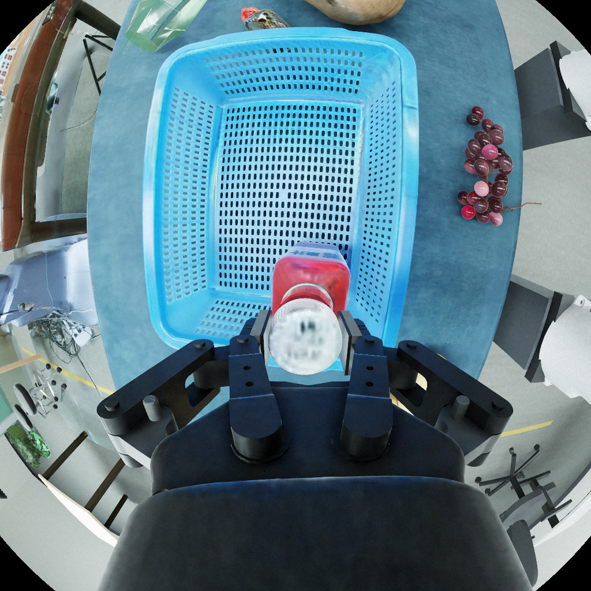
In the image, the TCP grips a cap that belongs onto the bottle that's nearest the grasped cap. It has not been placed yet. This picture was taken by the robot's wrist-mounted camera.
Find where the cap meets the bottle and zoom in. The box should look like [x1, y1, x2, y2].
[250, 250, 380, 380]
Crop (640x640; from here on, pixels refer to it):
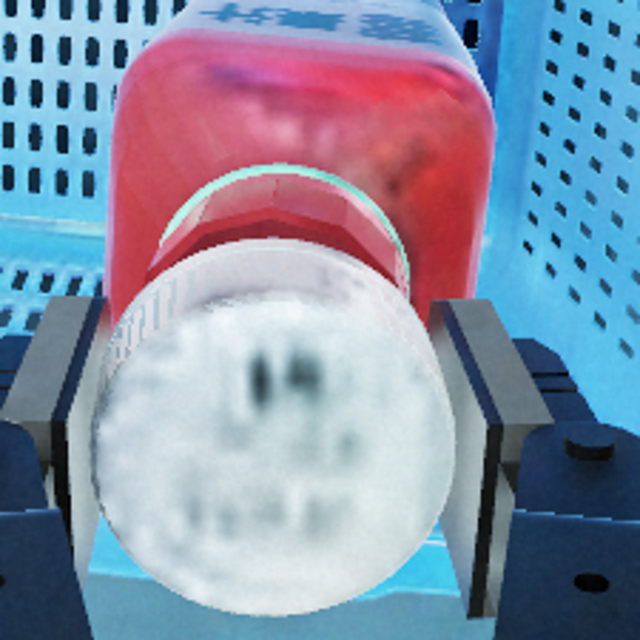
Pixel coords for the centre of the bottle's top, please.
x=270, y=343
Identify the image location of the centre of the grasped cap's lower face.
x=269, y=401
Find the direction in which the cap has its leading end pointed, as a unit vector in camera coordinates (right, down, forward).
[0.01, -0.29, 0.96]
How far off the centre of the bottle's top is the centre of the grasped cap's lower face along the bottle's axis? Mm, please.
8 mm
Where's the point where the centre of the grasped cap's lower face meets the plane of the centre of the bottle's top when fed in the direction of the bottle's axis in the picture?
x=274, y=375
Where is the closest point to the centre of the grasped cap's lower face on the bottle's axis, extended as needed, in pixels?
x=265, y=368
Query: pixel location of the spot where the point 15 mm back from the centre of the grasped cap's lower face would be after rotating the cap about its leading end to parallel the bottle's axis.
x=258, y=460
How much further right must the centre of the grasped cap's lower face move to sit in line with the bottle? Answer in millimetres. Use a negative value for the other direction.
-1
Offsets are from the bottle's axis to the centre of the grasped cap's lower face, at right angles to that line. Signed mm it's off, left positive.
-1 mm
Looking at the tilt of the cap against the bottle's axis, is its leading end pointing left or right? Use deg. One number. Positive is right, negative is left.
-6
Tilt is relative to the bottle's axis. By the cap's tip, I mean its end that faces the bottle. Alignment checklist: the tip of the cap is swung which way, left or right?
left
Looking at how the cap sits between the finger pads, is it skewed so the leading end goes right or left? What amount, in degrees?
Left, 1°
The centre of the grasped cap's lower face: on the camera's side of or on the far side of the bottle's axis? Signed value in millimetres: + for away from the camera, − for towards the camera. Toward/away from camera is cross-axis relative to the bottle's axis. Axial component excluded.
4
